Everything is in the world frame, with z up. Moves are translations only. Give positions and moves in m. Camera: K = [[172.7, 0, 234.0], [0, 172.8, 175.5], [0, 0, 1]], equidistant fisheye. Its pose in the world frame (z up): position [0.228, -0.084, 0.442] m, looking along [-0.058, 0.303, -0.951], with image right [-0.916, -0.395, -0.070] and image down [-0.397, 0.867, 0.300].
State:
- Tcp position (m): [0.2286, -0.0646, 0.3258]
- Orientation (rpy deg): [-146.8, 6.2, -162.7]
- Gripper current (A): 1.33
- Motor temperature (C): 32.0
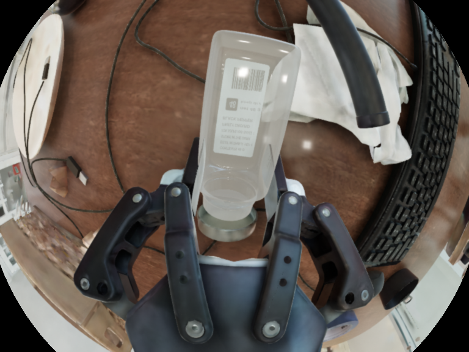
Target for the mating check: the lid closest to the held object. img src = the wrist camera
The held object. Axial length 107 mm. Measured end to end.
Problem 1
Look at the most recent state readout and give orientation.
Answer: [-146.8, 6.2, -162.7]
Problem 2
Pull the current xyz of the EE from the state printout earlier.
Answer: [0.2286, -0.0646, 0.3258]
